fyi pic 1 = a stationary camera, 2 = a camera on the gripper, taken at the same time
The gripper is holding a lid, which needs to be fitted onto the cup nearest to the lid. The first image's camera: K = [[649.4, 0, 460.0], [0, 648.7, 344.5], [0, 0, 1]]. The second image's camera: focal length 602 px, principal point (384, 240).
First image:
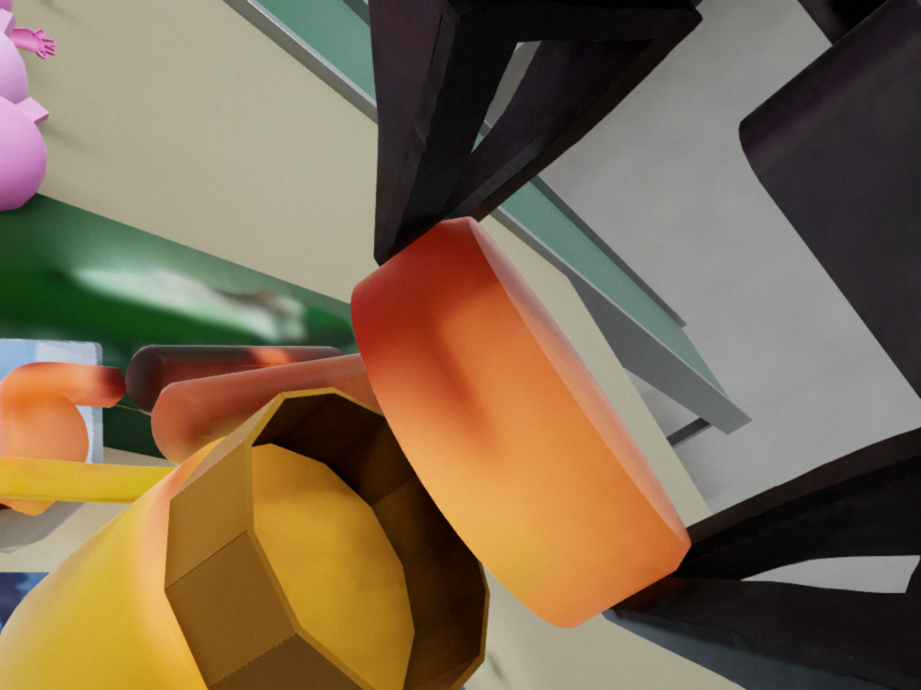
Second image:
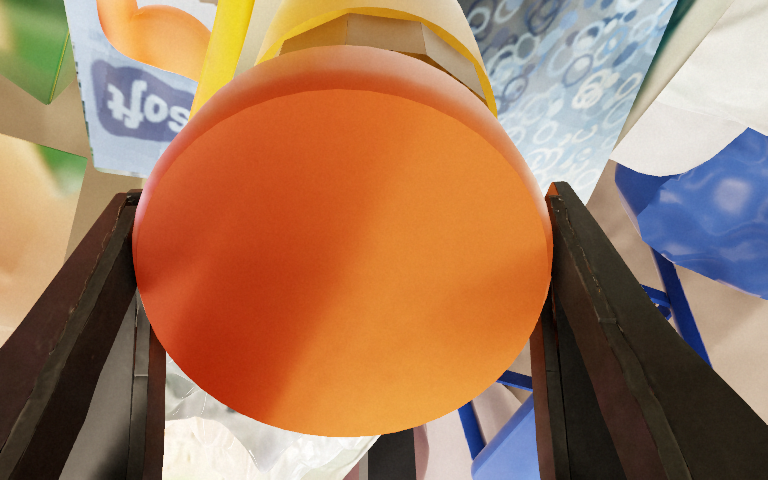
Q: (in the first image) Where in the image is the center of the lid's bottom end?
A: (471, 441)
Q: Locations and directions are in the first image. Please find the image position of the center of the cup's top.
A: (383, 527)
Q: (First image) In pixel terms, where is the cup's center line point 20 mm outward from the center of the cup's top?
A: (462, 475)
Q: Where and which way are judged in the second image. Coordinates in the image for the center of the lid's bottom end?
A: (348, 227)
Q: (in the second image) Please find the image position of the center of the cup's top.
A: (369, 179)
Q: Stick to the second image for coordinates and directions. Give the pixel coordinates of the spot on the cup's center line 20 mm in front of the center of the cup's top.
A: (368, 230)
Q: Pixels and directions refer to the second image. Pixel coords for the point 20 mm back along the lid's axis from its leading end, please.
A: (346, 280)
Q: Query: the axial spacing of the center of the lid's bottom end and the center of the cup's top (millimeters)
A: 23.4 mm
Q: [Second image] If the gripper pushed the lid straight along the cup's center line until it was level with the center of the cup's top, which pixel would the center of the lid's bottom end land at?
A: (351, 166)
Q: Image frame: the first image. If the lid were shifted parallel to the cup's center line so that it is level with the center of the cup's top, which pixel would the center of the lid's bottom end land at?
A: (380, 503)
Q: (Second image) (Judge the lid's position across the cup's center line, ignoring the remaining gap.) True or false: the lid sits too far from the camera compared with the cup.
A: False
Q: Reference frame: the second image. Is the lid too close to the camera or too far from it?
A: Too close
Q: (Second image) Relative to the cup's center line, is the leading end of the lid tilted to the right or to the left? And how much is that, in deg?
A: Left, 1°
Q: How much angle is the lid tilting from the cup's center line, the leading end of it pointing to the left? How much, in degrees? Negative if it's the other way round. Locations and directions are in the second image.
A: 1
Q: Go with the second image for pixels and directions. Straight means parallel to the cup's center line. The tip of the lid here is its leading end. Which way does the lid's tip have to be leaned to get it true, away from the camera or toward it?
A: Toward
